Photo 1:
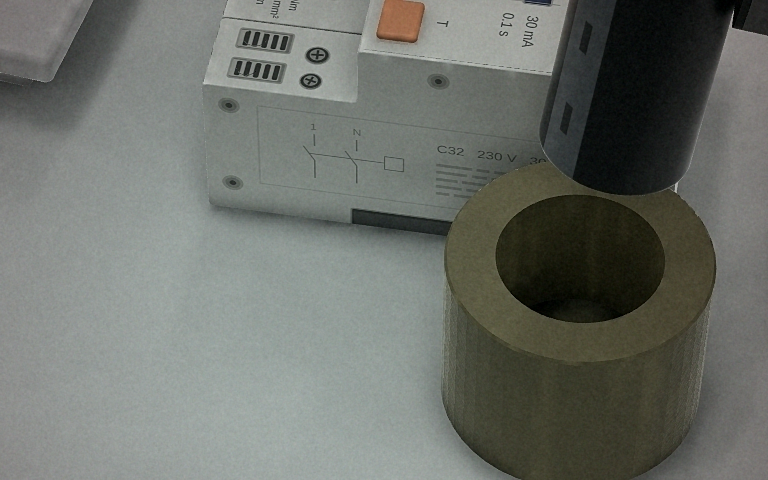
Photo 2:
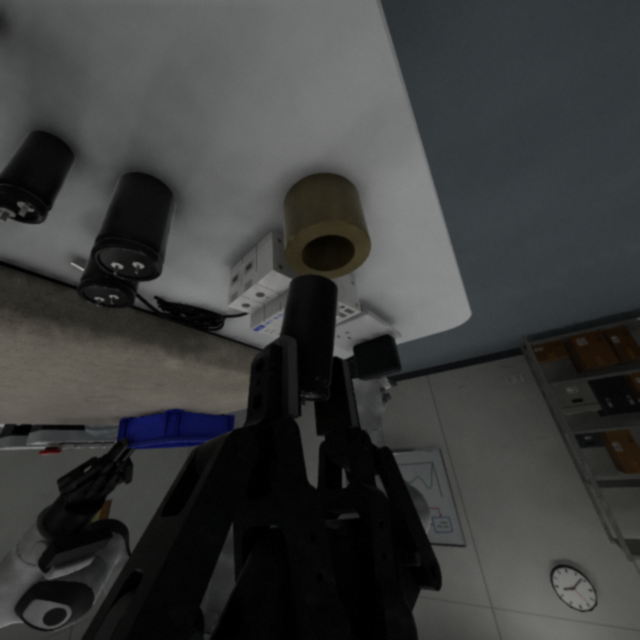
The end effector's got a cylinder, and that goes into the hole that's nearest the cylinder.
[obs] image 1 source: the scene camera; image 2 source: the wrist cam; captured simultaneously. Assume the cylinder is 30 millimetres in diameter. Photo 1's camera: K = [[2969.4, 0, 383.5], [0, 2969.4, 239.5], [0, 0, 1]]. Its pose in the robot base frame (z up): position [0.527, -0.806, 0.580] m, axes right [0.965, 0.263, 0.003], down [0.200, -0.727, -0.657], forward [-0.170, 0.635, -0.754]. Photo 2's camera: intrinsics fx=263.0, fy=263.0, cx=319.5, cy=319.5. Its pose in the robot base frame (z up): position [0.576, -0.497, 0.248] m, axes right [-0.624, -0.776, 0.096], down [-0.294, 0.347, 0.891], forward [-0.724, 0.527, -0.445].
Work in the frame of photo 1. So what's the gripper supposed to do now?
Swing the cylinder's tail end 7° left and 9° to the near side, pivoting on its leading end. Move the cylinder 4.7 mm left and 10.9 mm to the near side. Then push it straight in.
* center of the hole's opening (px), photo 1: [580, 257]
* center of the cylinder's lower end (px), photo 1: [613, 148]
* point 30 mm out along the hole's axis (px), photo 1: [588, 153]
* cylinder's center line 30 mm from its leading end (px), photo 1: [645, 25]
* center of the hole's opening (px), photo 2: [328, 254]
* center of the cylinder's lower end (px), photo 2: [313, 287]
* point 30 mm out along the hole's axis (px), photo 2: [334, 295]
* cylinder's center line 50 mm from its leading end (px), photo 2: [303, 369]
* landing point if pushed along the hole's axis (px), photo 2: [311, 261]
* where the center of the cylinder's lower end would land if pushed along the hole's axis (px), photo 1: [607, 218]
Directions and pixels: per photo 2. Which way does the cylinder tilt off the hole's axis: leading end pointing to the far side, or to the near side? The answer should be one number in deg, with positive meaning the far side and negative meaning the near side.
-1
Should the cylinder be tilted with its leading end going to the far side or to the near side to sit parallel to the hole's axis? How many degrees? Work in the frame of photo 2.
far side, 1°
